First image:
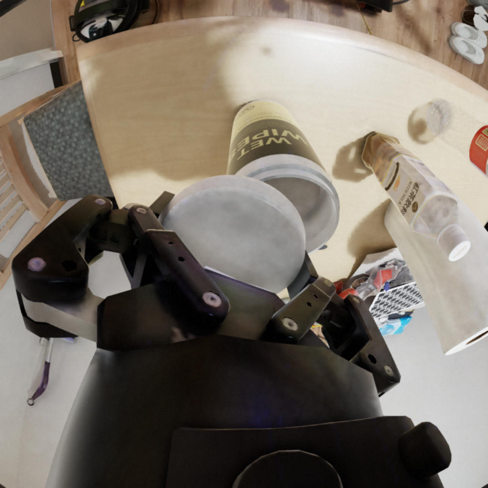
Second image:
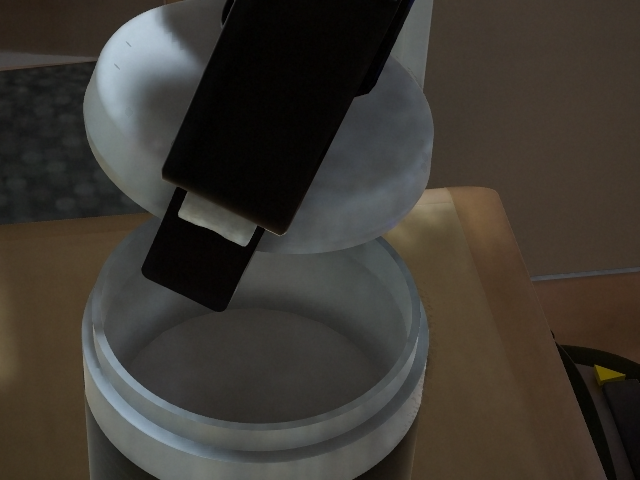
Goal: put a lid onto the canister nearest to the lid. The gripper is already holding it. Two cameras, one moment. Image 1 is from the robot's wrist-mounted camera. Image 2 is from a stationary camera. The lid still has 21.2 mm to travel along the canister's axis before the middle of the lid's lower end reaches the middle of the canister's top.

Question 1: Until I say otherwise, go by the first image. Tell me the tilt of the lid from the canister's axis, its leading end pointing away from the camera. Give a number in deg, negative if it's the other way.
10

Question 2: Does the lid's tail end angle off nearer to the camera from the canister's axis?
Yes

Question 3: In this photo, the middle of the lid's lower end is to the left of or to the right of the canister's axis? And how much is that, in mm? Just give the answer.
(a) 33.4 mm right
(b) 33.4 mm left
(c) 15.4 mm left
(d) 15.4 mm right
b

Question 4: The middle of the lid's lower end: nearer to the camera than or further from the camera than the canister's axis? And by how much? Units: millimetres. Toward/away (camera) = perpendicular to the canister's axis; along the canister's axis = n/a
7.9 mm nearer

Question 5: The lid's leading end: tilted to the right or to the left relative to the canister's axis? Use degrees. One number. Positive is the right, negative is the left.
1
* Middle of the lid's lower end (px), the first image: (232, 242)
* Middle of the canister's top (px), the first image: (284, 225)
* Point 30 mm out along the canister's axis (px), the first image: (289, 259)
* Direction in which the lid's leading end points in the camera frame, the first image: [0.04, -0.59, 0.81]
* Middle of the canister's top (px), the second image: (257, 301)
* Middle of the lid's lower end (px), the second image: (257, 139)
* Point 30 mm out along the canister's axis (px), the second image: (259, 207)
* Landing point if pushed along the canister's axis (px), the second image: (255, 204)
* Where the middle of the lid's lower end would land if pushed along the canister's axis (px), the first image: (233, 218)
